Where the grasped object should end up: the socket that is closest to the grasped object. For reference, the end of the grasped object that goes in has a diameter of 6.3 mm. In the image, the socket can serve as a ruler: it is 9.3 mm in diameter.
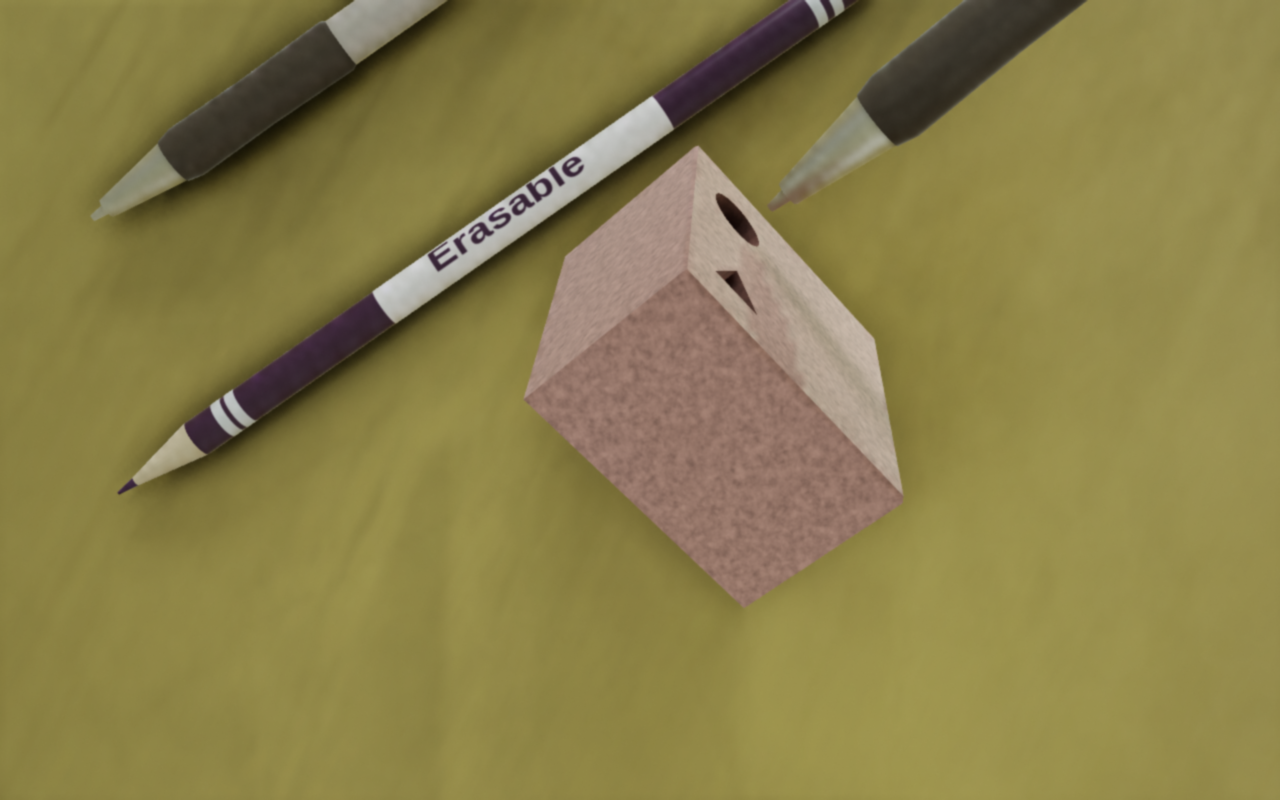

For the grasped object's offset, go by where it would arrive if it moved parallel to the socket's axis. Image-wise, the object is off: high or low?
Low
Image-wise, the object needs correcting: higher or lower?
Higher
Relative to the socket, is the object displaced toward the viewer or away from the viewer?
Toward the viewer
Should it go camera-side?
No.
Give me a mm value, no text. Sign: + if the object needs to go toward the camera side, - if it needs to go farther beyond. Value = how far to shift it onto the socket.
-0.9
